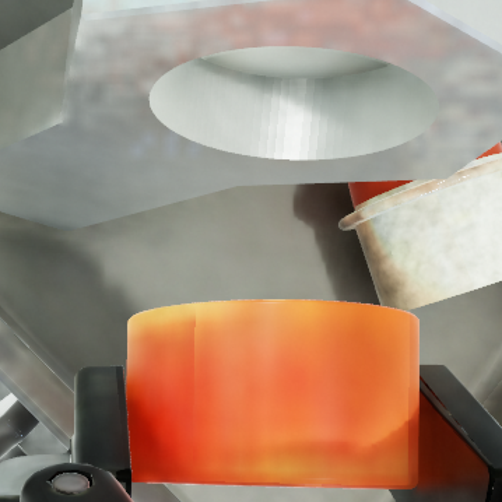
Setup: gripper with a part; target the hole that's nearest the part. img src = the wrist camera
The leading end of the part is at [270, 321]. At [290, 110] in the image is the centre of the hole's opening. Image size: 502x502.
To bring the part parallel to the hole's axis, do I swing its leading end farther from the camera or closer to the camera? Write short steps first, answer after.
If it were straight, the part would be seen about 78° from end-on
It's seen about 82° from end-on
Its tail end leans 82 - 78 = 4° farther from the camera, so its leading end points closer to the camera
Answer: farther
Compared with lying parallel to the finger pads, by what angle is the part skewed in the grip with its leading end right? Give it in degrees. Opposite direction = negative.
1
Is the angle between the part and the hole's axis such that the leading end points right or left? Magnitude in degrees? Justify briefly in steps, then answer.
Leading end at [270, 321]
20 mm back along its center line: [268, 454]
If it were straight, that would be at [257, 453]
The difference has a component of 11.0 px right
At about 6.81 px/mm, that's 11.0 / 6.81 = 1.6 mm
Its tail end leans asin(1.6 / 20) = 5° that way, so its leading end points left
Answer: 5 degrees left
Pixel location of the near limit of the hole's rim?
[296, 46]
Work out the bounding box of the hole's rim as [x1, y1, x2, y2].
[150, 46, 438, 159]
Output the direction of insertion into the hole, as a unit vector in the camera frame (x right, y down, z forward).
[0.11, -0.99, 0.09]
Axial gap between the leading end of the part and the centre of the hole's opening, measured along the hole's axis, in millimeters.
33.8 mm
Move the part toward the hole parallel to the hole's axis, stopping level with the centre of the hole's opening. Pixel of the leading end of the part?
[291, 105]
